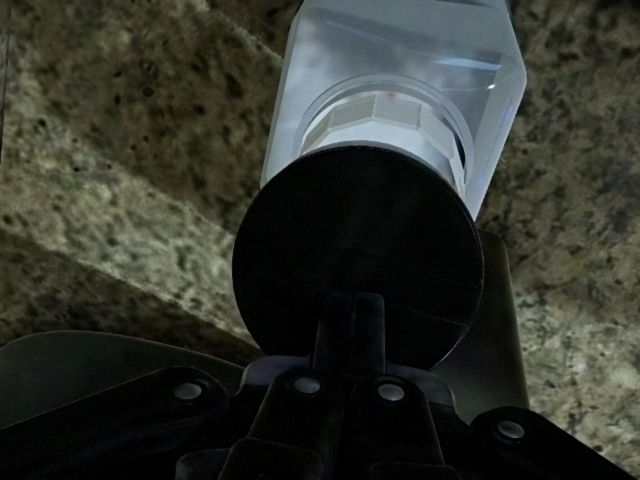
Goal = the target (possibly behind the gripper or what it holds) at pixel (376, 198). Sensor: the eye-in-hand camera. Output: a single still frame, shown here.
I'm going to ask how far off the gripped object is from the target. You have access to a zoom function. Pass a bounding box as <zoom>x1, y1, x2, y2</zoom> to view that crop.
<zoom>190, 0, 580, 390</zoom>
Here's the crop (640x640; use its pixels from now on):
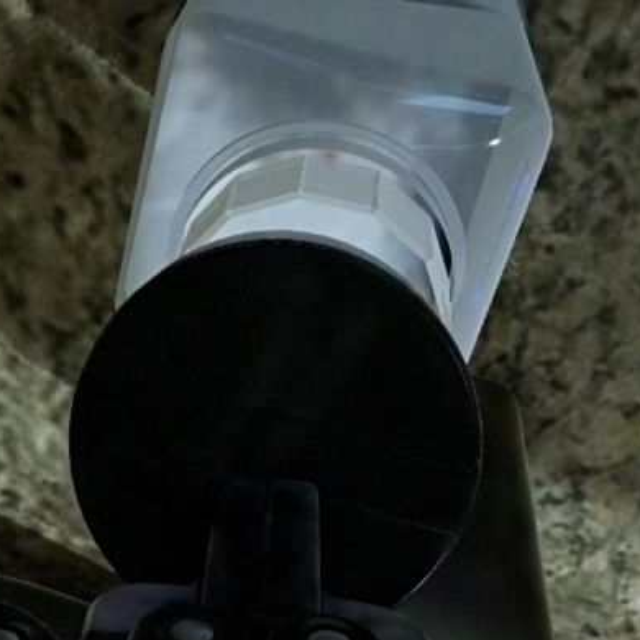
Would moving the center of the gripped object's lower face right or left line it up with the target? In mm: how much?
Right, 2 mm
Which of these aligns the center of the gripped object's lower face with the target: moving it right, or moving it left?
Right
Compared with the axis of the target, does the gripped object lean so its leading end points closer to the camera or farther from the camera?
Farther
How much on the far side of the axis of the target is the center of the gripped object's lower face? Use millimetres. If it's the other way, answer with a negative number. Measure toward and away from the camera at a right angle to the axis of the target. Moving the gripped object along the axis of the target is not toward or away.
-2
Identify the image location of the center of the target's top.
[305, 325]
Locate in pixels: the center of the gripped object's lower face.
[276, 417]
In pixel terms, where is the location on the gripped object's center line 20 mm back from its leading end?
[271, 448]
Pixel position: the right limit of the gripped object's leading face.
[462, 447]
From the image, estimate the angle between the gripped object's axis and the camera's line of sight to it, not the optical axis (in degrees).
12°
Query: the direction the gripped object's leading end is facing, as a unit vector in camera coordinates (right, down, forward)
[0.08, -0.19, 0.98]
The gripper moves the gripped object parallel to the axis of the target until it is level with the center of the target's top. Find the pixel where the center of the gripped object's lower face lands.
[294, 313]
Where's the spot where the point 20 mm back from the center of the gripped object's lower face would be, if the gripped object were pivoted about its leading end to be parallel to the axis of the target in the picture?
[263, 495]
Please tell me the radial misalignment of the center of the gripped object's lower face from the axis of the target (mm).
3 mm
